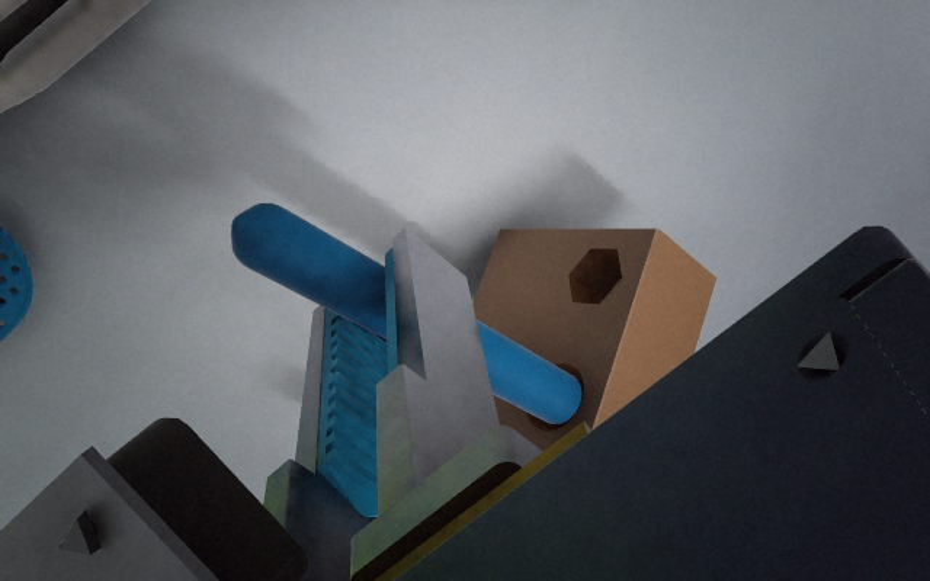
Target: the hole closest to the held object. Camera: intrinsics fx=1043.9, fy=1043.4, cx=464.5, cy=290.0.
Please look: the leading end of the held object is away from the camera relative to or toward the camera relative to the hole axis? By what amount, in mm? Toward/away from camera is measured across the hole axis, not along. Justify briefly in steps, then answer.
Leading end at (560, 399), hole at (554, 396)
Gap along the axis ≈ 1.1 mm
Pushed straight in, it lands at (563, 400)
Its miss has a component of 9.6 px toward the camera
Scale that way ≈ 3.15 px/mm
Offset = 9.6 / 3.15 = 3.0 mm
So: toward, 3.0 mm
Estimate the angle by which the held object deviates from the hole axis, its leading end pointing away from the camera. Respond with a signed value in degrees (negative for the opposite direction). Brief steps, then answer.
Leading end at (560, 399)
50 mm back along its center line: (414, 319)
If it were straight, that would be at (412, 311)
The difference has a component of 5.2 px toward the camera
At about 3.04 px/mm, that's 5.2 / 3.04 = 1.7 mm
Its back end leans asin(1.7 / 50) = 2° that way, so its leading end points away from the camera
So: 2
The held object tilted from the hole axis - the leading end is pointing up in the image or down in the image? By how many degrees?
up, 1°
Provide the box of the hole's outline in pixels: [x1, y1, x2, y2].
[525, 363, 583, 431]
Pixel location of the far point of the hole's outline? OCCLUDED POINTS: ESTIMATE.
(532, 383)
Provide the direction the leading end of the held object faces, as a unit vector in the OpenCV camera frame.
[0.64, 0.39, 0.66]
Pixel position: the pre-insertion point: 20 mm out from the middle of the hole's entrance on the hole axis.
(500, 365)
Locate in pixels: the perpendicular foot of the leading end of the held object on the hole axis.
(551, 395)
